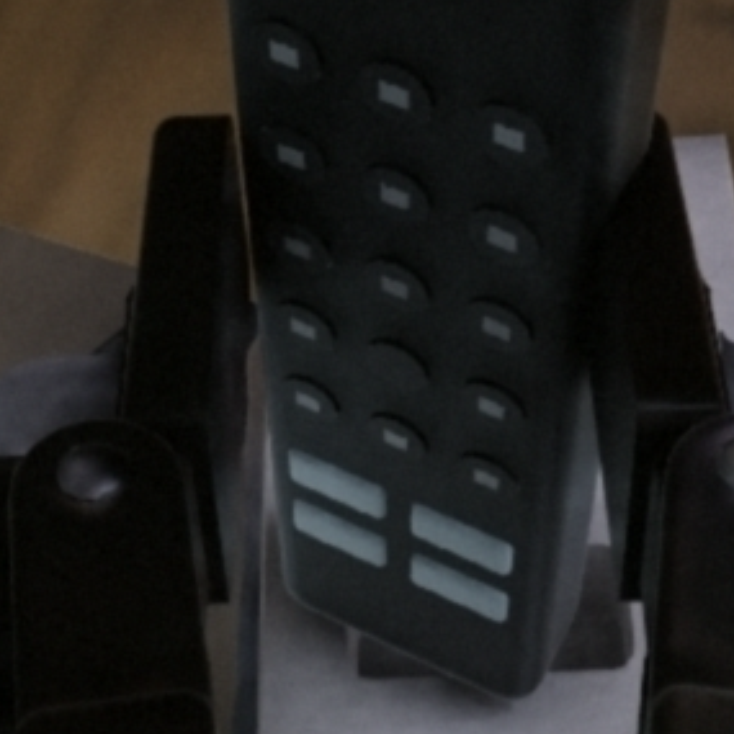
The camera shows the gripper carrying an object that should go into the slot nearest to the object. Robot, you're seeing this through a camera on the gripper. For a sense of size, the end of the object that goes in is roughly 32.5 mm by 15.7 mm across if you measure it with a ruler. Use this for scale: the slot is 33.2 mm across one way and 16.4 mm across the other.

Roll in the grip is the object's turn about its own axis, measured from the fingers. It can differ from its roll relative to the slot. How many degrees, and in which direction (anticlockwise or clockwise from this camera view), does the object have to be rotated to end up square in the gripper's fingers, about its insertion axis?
27.4°, anticlockwise

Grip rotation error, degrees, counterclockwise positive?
-27.4°

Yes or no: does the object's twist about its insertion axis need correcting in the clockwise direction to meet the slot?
No

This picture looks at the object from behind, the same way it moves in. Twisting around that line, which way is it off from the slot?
Clockwise.

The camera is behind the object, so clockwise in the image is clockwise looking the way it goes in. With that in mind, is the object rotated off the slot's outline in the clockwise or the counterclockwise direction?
It's rotated off in the clockwise direction.

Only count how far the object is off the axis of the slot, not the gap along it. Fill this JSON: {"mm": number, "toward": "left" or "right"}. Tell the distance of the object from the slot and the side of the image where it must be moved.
{"mm": 7, "toward": "right"}

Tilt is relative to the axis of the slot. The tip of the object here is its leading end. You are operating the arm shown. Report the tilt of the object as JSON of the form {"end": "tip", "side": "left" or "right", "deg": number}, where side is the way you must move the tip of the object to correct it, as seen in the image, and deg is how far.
{"end": "tip", "side": "right", "deg": 3.8}
